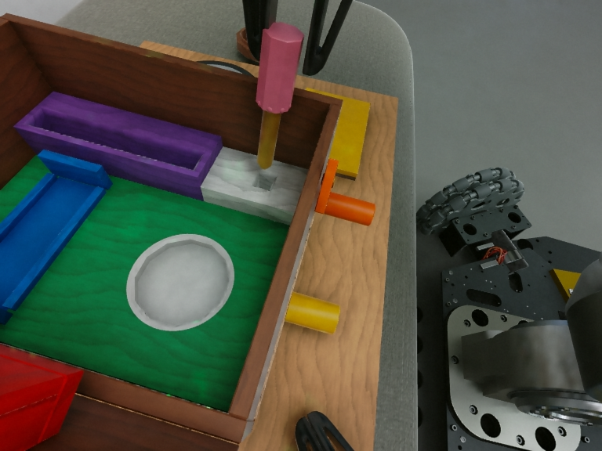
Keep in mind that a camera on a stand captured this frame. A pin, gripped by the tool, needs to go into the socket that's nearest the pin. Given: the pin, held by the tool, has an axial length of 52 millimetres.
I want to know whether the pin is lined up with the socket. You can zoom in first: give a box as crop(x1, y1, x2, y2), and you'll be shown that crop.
crop(190, 100, 310, 220)
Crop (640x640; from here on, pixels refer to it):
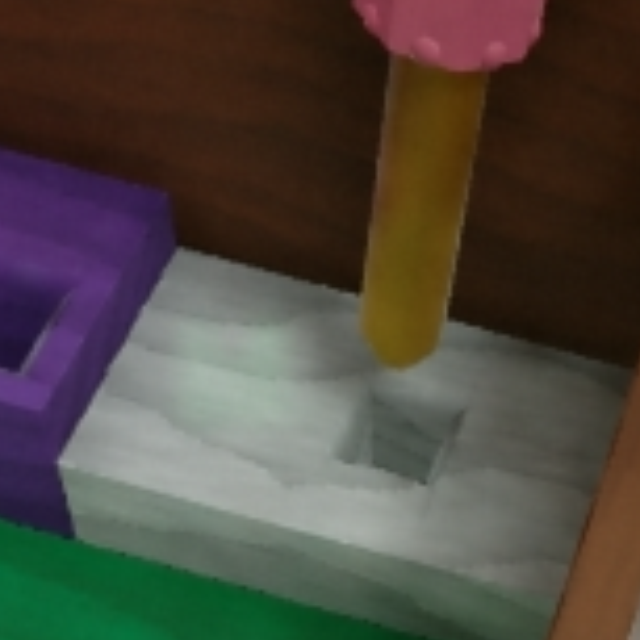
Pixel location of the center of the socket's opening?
(398, 429)
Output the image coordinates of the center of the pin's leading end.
(396, 357)
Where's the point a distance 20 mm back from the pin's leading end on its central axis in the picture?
(429, 139)
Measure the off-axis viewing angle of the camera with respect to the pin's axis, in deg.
47
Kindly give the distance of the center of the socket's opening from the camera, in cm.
13.9 cm
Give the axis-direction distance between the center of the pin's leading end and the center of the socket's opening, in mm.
8.9
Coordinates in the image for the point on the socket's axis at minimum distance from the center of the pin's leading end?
(399, 354)
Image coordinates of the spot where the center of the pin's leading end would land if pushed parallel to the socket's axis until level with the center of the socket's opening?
(395, 431)
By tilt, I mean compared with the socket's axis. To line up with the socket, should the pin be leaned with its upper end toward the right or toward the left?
Its upper end should be leaned toward the left.
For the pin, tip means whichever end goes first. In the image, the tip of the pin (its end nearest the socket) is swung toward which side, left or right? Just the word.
left
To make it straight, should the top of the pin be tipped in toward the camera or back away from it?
It should be tipped 5 degrees in toward the camera.
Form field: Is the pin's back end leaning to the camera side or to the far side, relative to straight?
The back end leans 5° to the far side.
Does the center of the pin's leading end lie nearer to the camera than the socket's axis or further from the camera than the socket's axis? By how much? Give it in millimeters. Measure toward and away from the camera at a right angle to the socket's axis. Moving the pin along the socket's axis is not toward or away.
0.3 mm nearer
